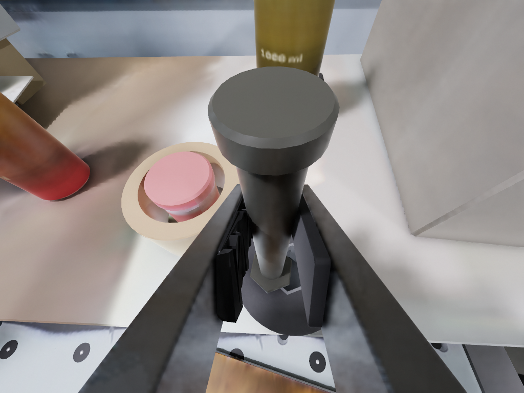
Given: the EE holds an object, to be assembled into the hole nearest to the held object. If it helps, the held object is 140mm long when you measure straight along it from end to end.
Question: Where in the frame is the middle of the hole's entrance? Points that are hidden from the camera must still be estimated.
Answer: (290, 267)
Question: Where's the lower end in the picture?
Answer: (271, 269)
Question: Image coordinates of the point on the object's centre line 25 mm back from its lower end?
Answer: (271, 261)
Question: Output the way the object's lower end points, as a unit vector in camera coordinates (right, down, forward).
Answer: [0.03, 0.53, 0.85]
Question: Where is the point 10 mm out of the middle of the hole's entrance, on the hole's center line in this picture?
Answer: (291, 263)
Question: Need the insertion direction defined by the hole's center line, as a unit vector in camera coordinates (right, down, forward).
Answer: [0.03, 0.54, 0.84]
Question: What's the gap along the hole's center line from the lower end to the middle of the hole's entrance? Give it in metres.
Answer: Unclear when looking along the axis: about 0.0000 to 0.0060 m. A side view would help.
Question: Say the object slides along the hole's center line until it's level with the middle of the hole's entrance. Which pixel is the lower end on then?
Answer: (271, 269)
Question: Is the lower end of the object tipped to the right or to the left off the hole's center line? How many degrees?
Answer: 0 degrees
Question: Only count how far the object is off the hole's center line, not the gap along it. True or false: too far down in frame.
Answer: True
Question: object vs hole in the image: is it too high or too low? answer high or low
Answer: low
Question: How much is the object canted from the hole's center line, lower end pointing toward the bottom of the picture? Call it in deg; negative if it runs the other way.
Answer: -1
